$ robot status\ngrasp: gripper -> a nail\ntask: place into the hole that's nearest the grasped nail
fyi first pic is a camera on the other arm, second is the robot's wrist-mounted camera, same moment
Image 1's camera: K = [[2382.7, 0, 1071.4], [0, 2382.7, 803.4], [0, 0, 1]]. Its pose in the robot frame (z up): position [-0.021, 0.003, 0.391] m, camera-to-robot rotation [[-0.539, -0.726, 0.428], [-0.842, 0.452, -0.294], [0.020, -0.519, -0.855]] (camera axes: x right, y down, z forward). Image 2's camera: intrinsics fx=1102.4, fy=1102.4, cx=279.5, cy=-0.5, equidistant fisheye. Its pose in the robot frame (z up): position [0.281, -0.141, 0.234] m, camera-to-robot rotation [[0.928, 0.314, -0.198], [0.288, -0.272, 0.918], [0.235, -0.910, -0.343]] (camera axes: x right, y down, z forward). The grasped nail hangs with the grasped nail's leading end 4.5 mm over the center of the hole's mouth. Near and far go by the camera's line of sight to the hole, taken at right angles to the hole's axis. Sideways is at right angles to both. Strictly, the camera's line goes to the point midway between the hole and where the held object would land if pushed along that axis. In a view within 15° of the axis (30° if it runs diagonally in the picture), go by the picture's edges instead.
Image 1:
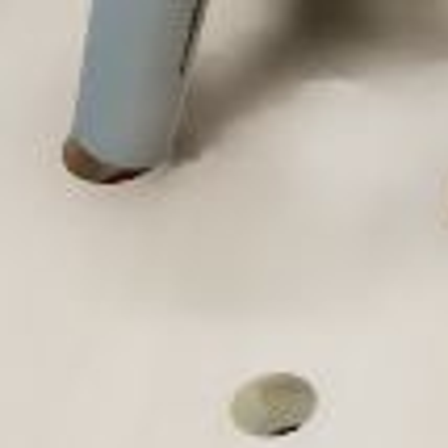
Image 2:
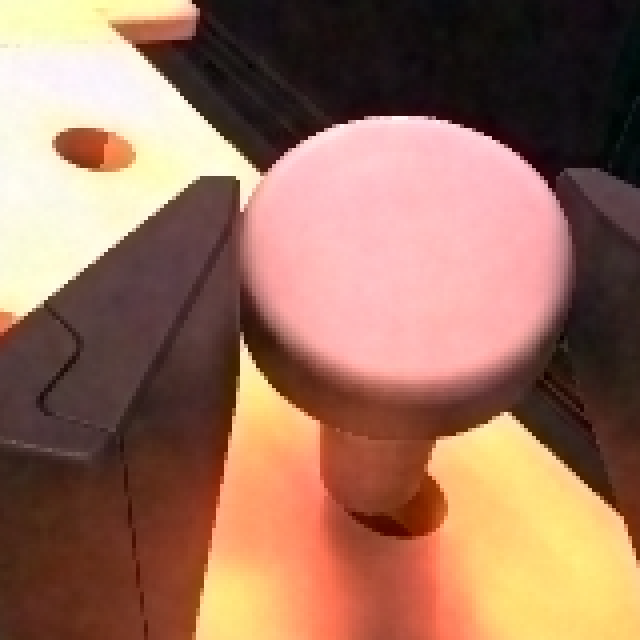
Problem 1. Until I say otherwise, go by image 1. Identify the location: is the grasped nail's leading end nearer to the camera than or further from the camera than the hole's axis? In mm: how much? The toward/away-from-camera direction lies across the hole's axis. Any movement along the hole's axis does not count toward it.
4.1 mm nearer
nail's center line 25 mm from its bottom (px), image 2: (385, 385)
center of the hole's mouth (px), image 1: (115, 146)
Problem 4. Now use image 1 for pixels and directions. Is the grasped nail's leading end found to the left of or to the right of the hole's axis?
right
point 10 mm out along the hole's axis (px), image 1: (93, 96)
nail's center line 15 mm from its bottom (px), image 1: (137, 59)
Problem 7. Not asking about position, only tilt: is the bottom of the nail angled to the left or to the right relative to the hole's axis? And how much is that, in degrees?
26° left
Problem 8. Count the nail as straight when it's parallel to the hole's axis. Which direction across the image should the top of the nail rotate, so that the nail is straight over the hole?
Left
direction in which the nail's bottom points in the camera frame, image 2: [0.00, 0.73, 0.68]
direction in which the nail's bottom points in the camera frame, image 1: [-0.43, 0.59, 0.68]
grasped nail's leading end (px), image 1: (121, 138)
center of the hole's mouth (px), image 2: (392, 495)
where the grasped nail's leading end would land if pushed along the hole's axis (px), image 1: (131, 161)
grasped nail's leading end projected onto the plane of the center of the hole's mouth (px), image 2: (362, 490)
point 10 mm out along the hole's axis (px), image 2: (414, 445)
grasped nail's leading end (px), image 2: (371, 467)
